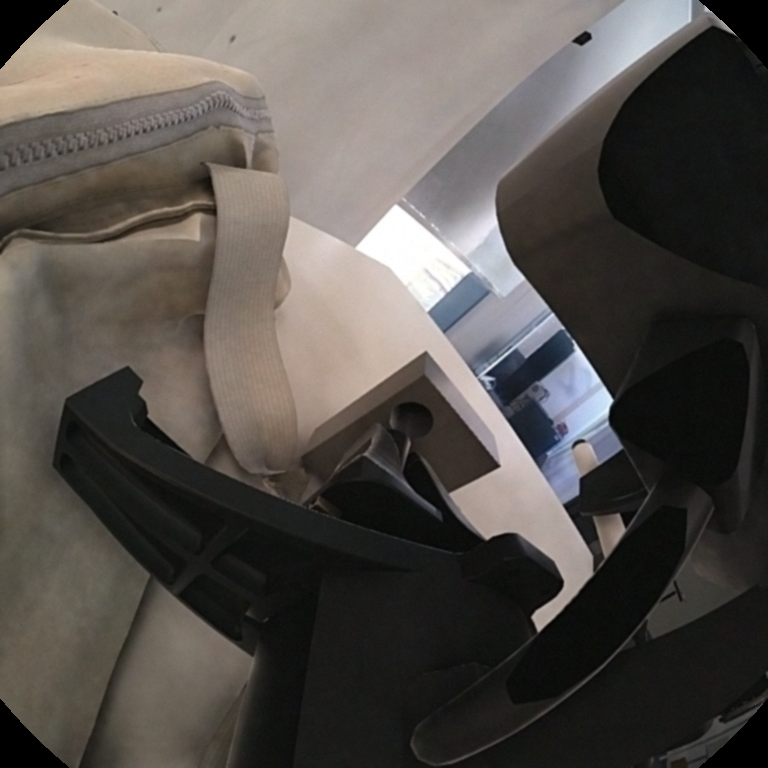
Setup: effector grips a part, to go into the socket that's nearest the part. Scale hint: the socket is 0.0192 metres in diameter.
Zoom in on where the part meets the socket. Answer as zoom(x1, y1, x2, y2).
zoom(330, 370, 460, 500)
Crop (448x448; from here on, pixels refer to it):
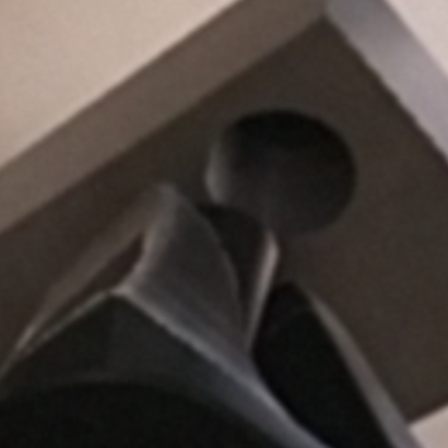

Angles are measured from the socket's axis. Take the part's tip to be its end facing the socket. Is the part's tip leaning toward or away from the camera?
It's leaning toward the camera.

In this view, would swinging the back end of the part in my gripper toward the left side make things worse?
Yes

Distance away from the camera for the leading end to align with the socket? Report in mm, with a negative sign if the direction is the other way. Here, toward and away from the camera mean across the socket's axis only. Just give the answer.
-9.6

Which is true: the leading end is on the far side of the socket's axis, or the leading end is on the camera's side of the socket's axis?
far side

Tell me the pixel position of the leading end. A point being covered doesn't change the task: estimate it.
x=221, y=244

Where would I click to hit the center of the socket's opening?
x=280, y=175

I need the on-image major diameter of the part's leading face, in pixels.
112

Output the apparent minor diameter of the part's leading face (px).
79

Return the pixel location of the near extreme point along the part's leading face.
x=226, y=203

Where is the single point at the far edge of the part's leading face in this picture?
x=216, y=283

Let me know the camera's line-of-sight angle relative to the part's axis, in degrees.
44.9

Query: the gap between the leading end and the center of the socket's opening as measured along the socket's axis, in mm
3.5

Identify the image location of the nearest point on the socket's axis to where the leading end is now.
x=278, y=191

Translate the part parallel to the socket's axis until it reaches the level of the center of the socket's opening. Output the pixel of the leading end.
x=224, y=228
